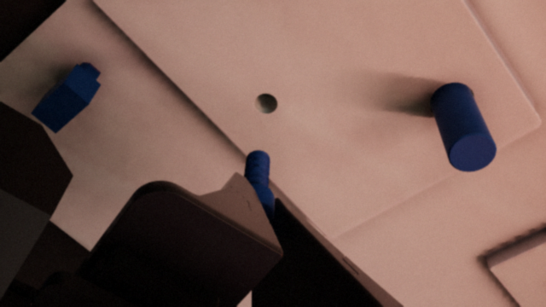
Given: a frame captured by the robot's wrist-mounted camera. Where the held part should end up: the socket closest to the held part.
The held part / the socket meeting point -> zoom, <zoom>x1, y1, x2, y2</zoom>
<zoom>200, 50, 380, 230</zoom>
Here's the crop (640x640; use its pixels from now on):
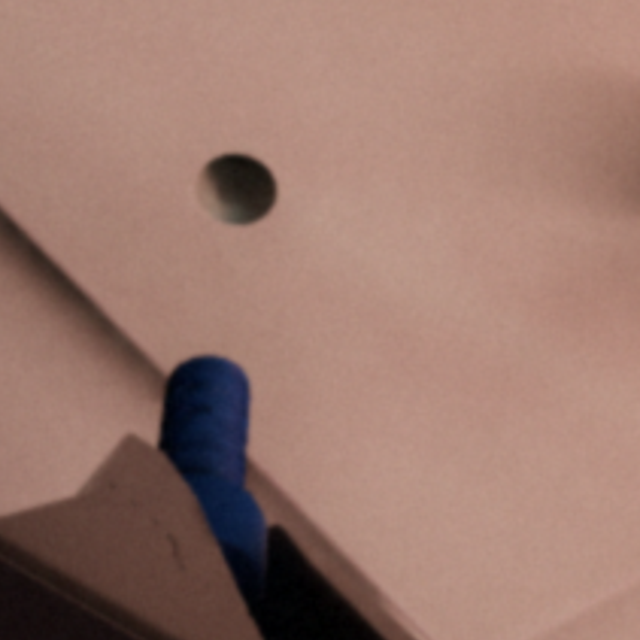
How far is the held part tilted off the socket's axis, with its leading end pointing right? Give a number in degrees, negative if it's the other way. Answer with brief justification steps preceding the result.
Leading end at [208, 389]
10 mm back along its center line: [201, 454]
If it were straight, that would be at [200, 452]
The difference has a component of 1.8 px right
At about 10.97 px/mm, that's 1.8 / 10.97 = 0.2 mm
Its tail end leans asin(0.2 / 10) = 1° that way, so its leading end points left
Answer: -1
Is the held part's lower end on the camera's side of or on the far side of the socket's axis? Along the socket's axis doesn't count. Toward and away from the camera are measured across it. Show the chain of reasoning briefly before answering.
Leading end at [208, 389], socket at [235, 190]
Gap along the axis ≈ 42.4 mm
Pushed straight in, it lands at [235, 170]
Its miss has a component of 19.8 px towards the camera
Scale that way ≈ 7.78 px/mm
Offset = 19.8 / 7.78 = 2.5 mm
Answer: Camera's side
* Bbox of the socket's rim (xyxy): [196, 155, 275, 225]
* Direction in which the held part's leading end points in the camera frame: [0.04, -0.58, 0.81]
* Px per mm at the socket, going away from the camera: 7.7
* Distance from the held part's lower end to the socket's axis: 2.6 mm
